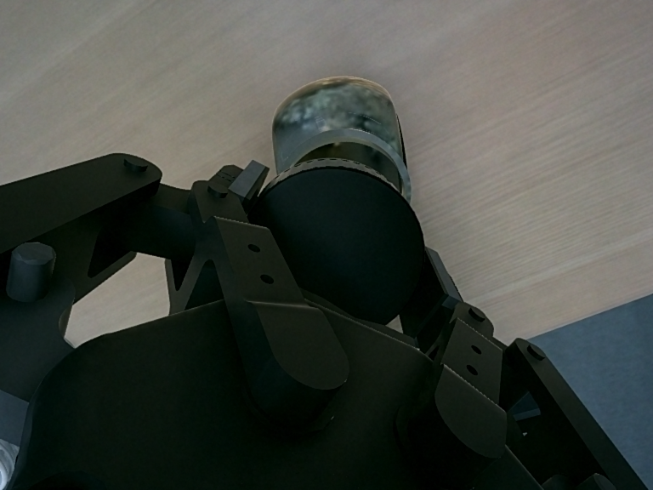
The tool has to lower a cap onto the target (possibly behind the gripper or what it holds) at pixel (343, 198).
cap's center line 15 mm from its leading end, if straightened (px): (329, 263)
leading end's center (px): (329, 243)

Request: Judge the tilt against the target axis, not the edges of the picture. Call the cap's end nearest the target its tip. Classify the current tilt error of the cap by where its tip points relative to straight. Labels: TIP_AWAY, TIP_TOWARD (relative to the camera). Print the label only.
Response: TIP_AWAY

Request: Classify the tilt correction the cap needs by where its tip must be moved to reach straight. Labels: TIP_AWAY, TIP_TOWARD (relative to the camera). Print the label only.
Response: TIP_TOWARD

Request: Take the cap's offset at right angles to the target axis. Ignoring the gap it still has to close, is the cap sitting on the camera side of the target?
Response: No
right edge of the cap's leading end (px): (412, 237)
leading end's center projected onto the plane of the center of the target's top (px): (329, 206)
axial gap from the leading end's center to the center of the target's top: 36.3 mm
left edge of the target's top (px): (275, 201)
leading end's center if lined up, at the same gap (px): (346, 233)
